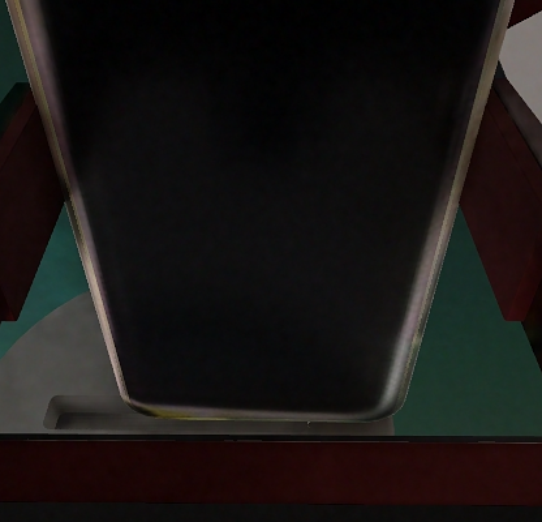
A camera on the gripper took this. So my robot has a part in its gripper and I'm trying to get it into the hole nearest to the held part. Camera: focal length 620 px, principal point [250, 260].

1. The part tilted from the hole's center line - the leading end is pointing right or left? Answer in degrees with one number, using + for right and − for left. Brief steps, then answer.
Leading end at [262, 408]
50 mm back along its center line: [261, 301]
If it were straight, that would be at [256, 300]
The difference has a component of 4.2 px right
At about 3.85 px/mm, that's 4.2 / 3.85 = 1.1 mm
Its back end leans asin(1.1 / 50) = 1° that way, so its leading end points left
Answer: -1
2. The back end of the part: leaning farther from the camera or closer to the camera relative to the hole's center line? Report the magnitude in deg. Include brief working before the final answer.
If it were straight, the part would be seen about 33° from end-on
It's seen about 32° from end-on
Its back end leans 33 - 32 = 1° closer to the camera, so its leading end points farther from the camera
Answer: 1° closer
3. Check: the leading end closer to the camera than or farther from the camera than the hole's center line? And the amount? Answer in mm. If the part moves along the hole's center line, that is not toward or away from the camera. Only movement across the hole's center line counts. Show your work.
Leading end at [262, 408], hole at [176, 413]
Gap along the axis ≈ 6.4 mm
Pushed straight in, it lands at [263, 420]
Its miss has a component of 21.0 px closer to the camera
Scale that way ≈ 2.67 px/mm
Offset = 21.0 / 2.67 = 7.9 mm
Answer: 7.9 mm closer
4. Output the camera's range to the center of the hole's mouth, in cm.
21.0 cm
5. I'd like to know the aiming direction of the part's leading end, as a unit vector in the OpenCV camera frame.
[0.02, 0.72, 0.70]
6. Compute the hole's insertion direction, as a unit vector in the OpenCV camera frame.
[0.04, 0.72, 0.69]
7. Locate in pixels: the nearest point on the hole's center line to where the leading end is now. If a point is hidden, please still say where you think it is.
[173, 401]
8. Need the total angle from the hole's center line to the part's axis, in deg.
1
